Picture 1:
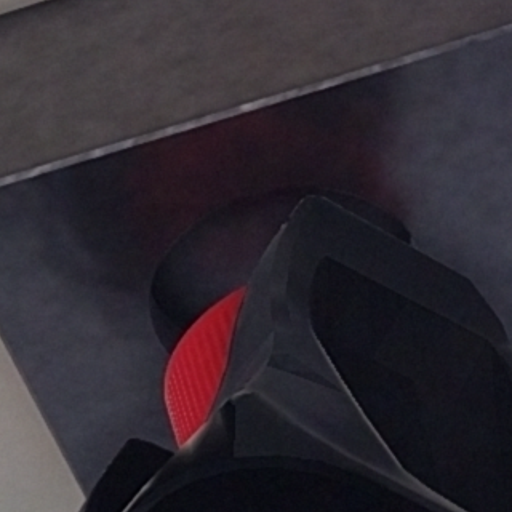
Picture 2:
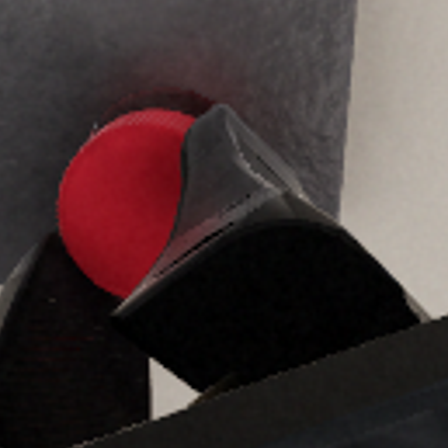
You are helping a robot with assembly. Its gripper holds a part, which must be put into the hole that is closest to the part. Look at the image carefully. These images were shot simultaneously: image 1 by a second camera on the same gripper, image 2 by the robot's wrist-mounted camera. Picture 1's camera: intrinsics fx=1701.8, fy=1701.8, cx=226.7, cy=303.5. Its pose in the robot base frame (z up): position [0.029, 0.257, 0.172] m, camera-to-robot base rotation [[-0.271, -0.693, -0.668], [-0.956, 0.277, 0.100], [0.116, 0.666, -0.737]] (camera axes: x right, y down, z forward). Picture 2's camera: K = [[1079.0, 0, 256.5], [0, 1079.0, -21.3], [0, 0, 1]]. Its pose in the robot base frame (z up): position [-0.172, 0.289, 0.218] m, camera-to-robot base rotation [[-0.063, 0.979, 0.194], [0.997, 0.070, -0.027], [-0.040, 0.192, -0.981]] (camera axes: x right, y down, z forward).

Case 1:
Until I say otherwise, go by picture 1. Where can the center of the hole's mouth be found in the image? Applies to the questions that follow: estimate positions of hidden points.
(286, 294)

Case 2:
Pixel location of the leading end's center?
(302, 365)

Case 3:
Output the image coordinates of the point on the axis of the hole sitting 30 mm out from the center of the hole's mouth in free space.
(329, 495)

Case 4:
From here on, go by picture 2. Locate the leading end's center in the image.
(158, 195)

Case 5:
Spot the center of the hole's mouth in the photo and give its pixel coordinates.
(168, 168)

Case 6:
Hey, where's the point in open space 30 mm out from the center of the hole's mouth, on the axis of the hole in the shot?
(144, 238)

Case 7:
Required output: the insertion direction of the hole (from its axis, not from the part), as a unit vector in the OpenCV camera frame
[0.04, -0.19, 0.98]

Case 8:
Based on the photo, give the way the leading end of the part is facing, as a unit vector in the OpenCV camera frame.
[0.13, -0.09, 0.99]

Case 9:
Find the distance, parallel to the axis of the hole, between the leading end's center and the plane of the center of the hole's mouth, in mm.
12 mm

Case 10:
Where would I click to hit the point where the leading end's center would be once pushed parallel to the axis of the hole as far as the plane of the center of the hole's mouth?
(167, 170)

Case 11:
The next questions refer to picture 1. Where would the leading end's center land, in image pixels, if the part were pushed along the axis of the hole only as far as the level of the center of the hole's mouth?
(286, 292)

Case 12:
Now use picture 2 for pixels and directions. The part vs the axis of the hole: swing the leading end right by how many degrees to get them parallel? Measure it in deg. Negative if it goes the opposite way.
-6

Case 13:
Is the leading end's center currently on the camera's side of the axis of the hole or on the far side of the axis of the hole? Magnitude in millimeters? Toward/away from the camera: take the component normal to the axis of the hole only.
0 mm

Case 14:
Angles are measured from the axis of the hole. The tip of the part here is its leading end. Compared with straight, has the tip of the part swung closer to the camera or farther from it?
farther

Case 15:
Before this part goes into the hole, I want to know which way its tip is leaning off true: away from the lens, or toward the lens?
Away from the lens

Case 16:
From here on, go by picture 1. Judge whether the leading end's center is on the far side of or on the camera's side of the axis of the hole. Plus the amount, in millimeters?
0 mm
